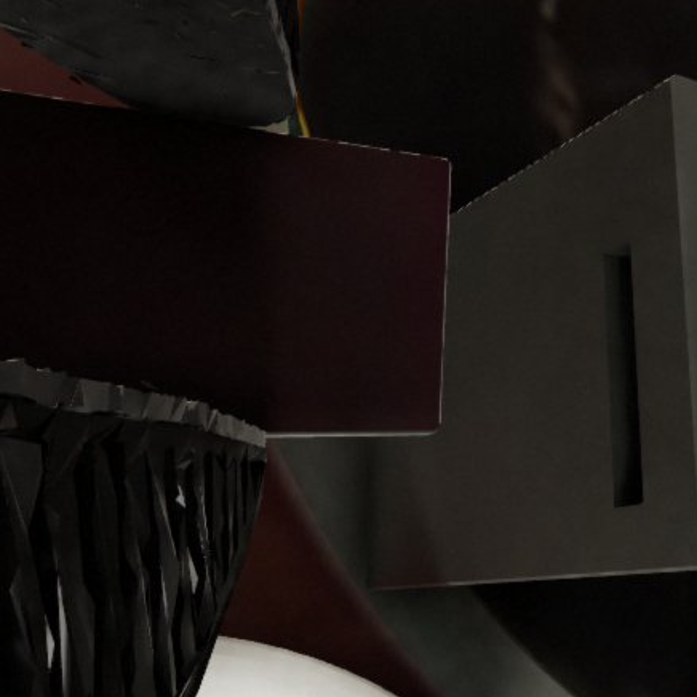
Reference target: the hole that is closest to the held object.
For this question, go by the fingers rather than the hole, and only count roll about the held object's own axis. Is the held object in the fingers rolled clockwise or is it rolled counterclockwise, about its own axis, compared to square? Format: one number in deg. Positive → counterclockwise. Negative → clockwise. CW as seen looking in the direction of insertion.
-2
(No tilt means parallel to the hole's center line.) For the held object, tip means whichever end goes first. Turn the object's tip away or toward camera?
away
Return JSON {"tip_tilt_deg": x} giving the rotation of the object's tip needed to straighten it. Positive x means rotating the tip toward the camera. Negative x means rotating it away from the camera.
{"tip_tilt_deg": -8}
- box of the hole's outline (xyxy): [603, 240, 643, 508]
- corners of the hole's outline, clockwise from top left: (603, 252), (630, 240), (643, 503), (614, 508)
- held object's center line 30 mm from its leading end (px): (23, 261)
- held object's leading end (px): (443, 293)
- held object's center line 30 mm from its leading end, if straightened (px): (26, 251)
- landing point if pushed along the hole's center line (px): (636, 313)
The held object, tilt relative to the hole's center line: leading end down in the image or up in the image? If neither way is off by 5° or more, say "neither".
neither
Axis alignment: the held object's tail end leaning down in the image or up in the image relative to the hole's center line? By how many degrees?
down, 1°
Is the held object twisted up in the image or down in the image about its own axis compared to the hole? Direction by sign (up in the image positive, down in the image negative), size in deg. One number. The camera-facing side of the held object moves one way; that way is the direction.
-3
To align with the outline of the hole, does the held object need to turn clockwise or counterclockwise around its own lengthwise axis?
counterclockwise
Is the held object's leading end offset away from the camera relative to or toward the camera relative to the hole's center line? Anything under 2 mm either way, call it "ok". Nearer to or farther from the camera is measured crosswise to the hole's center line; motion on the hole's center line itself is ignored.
ok
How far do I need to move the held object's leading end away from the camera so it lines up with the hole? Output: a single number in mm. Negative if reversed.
1.5
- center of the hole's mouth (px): (622, 371)
